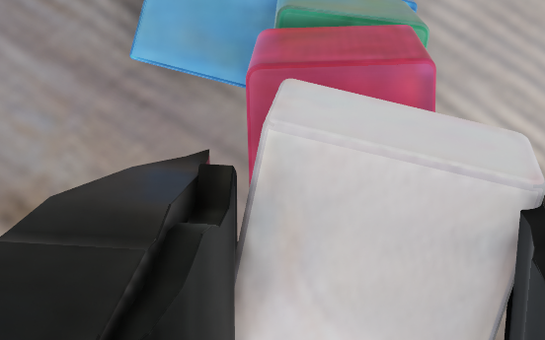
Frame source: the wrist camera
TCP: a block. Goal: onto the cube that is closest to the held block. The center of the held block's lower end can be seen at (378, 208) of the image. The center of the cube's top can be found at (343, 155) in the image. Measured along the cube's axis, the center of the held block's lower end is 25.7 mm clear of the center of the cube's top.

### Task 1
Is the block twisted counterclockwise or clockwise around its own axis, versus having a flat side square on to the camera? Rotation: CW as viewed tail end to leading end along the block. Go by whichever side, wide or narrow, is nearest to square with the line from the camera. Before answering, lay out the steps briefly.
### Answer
Across its leading end, its midline runs from (260, 181) to (495, 235)
Square to the camera, that would run from (257, 200) to (499, 216)
So it's rolled about 11° clockwise
=> Clockwise
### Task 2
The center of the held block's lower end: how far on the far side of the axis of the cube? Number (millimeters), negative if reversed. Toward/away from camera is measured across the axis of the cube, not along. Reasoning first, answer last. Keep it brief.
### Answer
Leading end at (378, 208), cube at (343, 155)
Gap along the axis ≈ 25.7 mm
Pushed straight on, it lands at (362, 142)
Its miss has a component of 8.9 px towards the camera
Scale that way ≈ 6.01 px/mm
Offset = 8.9 / 6.01 = 1.5 mm
=> -1.5
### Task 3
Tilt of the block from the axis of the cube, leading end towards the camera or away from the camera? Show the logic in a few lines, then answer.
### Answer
Leading end at (378, 208)
10 mm back along its center line: (376, 249)
If it were straight, that would be at (387, 243)
The difference has a component of 3.7 px away from the camera
At about 8.02 px/mm, that's 3.7 / 8.02 = 0.5 mm
Its tail end leans asin(0.5 / 10) = 3° that way, so its leading end points towards the camera
=> Towards
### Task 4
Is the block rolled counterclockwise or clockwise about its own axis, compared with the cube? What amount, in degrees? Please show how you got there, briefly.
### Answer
Across its leading end, its midline runs from (260, 181) to (495, 235)
Matched to the cube, that would run from (258, 206) to (500, 210)
So it's rolled about 13° clockwise
=> Clockwise, 13°
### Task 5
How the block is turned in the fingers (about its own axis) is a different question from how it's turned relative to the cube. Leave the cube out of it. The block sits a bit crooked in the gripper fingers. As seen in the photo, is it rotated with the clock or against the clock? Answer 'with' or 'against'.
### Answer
with
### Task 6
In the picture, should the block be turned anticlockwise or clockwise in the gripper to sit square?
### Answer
anticlockwise
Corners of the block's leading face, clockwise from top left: (283, 73), (529, 132), (464, 330), (238, 279)
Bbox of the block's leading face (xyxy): [238, 73, 529, 330]
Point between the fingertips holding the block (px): (373, 256)
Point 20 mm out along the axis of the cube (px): (351, 206)
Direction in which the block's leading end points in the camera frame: [0.04, -0.31, 0.95]
